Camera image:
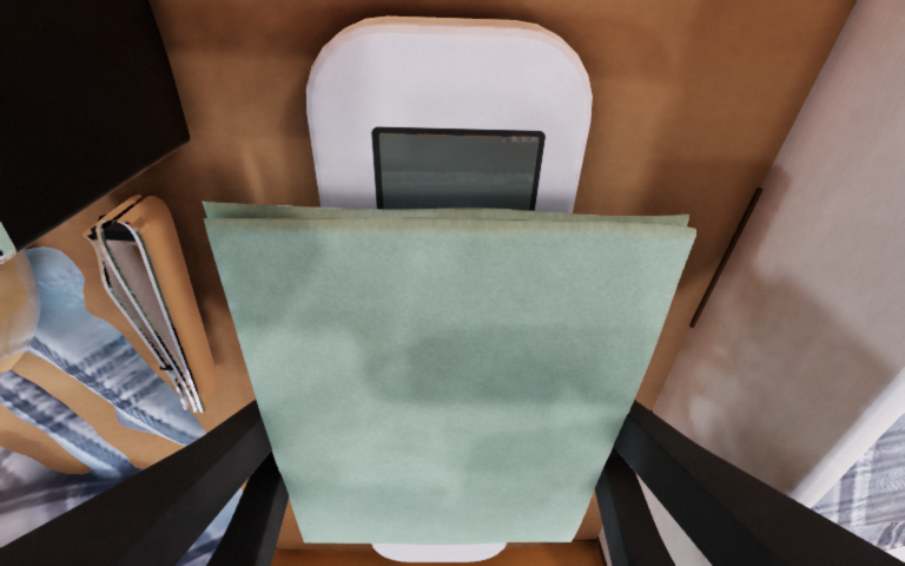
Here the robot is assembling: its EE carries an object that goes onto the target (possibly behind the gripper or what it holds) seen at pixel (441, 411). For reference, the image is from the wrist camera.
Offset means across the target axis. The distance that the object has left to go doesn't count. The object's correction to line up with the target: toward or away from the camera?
Away

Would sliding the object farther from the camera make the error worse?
No

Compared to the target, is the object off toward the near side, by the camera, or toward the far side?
Toward the near side, 3 mm.
